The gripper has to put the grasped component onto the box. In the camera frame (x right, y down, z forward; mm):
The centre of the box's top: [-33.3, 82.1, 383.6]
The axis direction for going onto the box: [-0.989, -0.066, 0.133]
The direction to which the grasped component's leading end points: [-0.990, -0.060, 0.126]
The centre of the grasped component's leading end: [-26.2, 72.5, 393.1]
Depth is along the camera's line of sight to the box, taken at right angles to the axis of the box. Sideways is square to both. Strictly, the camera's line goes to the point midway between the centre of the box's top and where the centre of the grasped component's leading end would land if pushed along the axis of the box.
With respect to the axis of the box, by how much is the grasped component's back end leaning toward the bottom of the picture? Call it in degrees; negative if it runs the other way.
-0.4
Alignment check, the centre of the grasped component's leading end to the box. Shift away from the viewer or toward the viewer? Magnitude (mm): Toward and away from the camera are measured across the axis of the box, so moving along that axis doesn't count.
toward, 8 mm
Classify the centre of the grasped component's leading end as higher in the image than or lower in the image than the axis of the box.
higher
